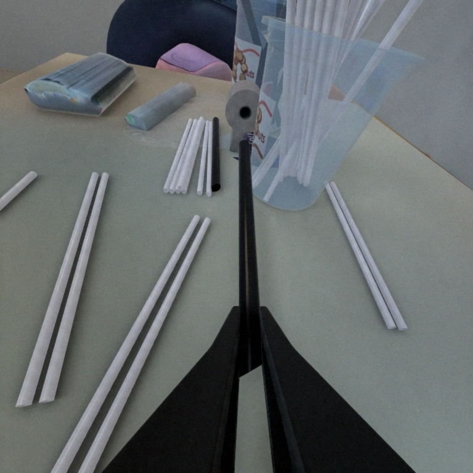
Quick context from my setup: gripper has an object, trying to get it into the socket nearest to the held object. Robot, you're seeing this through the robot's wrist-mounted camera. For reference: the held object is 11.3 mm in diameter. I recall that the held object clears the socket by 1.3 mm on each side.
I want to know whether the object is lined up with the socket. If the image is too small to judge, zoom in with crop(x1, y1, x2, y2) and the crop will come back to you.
crop(180, 70, 280, 170)
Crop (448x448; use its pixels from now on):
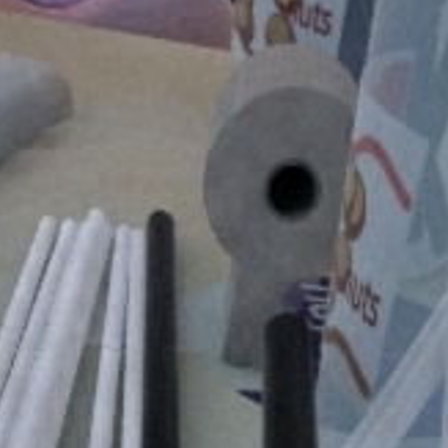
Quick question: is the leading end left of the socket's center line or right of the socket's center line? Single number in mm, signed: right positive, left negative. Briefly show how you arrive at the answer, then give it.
Leading end at (286, 336), socket at (292, 191)
Gap along the axis ≈ 93.3 mm
Pushed straight in, it lands at (280, 191)
Its miss has a component of 11.4 px left
Scale that way ≈ 3.38 px/mm
Offset = 11.4 / 3.38 = 3.4 mm
=> -3.4
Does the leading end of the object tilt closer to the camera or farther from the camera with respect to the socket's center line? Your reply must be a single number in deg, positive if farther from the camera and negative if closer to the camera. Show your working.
If it were straight, the object would be seen about 25° from end-on
It's seen about 27° from end-on
Its rear end leans 27 - 25 = 2° farther from the camera, so its leading end points closer to the camera
=> -2
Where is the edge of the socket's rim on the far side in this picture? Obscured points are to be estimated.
(293, 217)
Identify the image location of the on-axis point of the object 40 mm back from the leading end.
(289, 434)
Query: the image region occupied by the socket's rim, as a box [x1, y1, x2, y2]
[268, 165, 315, 216]
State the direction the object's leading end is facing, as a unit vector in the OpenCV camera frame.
[0.01, -0.77, 0.64]
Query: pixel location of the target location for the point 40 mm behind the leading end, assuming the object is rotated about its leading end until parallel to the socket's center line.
(290, 427)
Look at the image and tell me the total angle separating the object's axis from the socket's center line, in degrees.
2°
